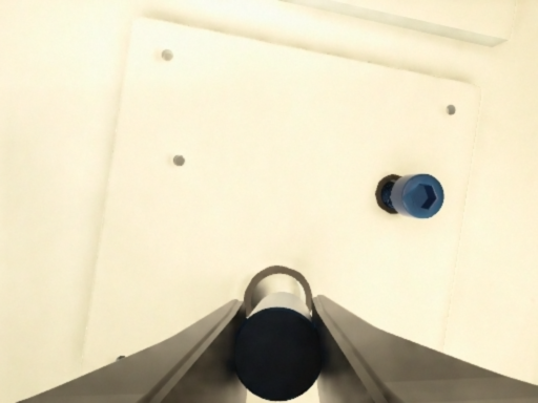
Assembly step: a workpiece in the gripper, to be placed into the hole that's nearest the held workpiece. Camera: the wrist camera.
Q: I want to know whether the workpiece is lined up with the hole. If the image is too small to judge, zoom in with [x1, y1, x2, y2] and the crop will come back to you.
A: [190, 153, 440, 403]
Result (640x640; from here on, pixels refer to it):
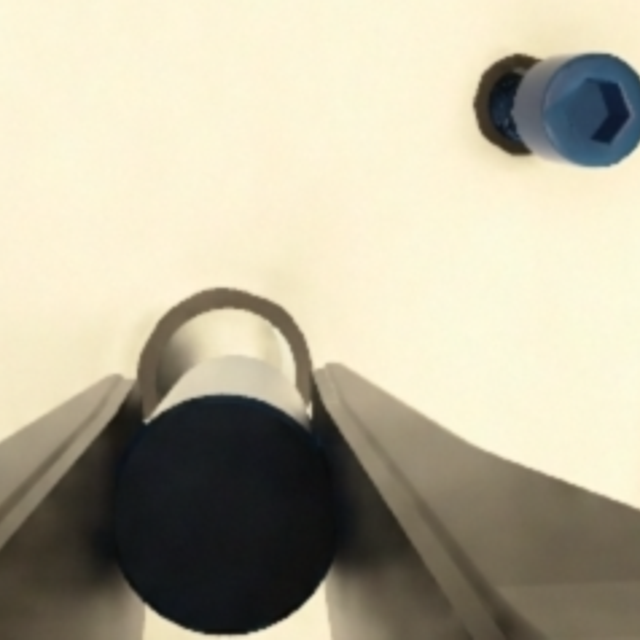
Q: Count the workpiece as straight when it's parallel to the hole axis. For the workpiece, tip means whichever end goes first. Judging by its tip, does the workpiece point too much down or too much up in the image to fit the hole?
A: down
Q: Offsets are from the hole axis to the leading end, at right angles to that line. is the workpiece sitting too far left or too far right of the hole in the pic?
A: too far left
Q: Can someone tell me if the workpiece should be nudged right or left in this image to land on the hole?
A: It should be nudged right.
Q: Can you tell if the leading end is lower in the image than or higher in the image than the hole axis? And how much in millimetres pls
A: Lower, 2 mm
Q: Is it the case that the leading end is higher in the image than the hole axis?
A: No
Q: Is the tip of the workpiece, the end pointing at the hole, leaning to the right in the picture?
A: Yes
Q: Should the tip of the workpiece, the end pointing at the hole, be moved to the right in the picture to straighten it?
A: No
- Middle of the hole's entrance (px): [226, 380]
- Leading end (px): [234, 429]
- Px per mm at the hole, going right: 8.3
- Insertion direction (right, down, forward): [-0.16, -0.03, 0.99]
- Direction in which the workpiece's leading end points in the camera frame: [0.04, 0.13, 0.99]
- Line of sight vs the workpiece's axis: 6 degrees
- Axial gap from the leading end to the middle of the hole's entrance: 15 mm
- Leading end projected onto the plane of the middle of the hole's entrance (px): [211, 396]
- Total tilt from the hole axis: 15 degrees
